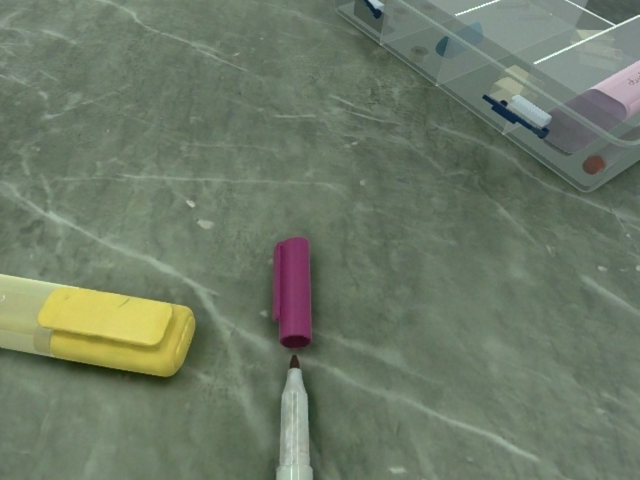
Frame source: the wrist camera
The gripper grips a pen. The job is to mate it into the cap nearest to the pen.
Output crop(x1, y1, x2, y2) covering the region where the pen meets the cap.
crop(210, 300, 370, 460)
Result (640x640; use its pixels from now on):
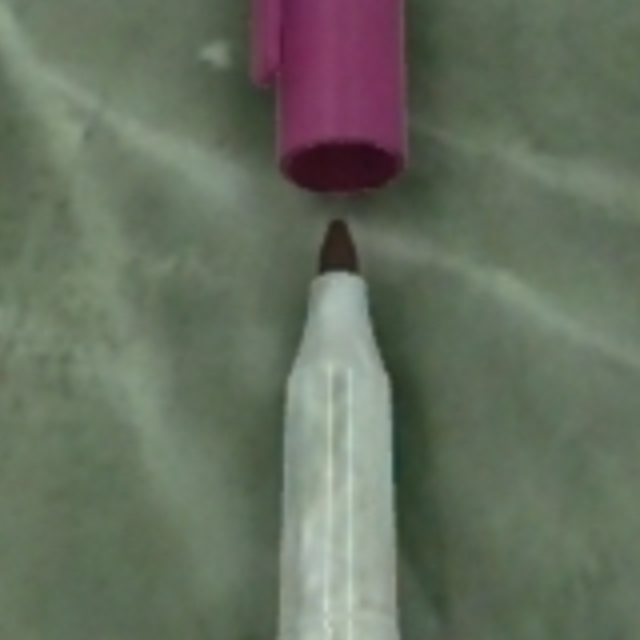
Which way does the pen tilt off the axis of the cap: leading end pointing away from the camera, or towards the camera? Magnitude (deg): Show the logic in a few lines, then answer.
Leading end at (338,220)
20 mm back along its center line: (338,463)
If it were straight, that would be at (341,469)
The difference has a component of 5.0 px towards the camera
At about 4.27 px/mm, that's 5.0 / 4.27 = 1.2 mm
Its tail end leans asin(1.2 / 20) = 3° that way, so its leading end points away from the camera
Answer: 3° away
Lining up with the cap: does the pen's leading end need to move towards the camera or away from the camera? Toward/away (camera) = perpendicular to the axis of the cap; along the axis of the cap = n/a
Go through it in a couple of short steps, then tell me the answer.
Leading end at (338,220), cap at (342,167)
Gap along the axis ≈ 5.5 mm
Pushed straight in, it lands at (337,159)
Its miss has a component of 8.3 px towards the camera
Scale that way ≈ 5.31 px/mm
Offset = 8.3 / 5.31 = 1.6 mm
Answer: Away
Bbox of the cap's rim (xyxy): [286, 142, 397, 191]
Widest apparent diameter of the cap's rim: 111 px
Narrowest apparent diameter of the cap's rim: 49 px
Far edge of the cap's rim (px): (342,191)
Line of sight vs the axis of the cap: 64°
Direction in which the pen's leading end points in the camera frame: [-0.03, -0.76, 0.65]
